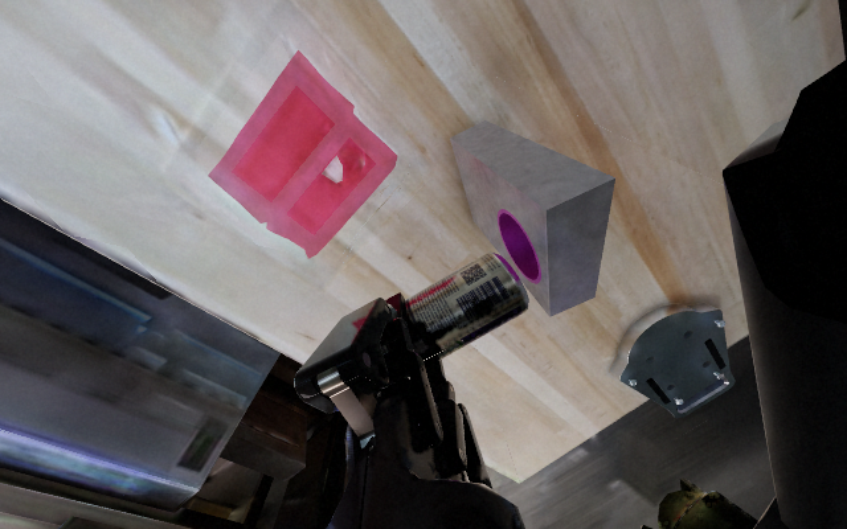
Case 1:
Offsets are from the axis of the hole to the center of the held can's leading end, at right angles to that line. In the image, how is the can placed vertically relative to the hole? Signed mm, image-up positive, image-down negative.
-20.2 mm
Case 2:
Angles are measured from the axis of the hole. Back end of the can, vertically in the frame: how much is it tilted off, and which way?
5°, down
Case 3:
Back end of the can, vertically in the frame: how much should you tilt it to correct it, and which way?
5°, up
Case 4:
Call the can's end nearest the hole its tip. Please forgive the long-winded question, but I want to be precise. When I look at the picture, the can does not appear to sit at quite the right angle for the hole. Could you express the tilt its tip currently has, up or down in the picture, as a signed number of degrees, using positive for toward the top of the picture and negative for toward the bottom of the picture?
+5°
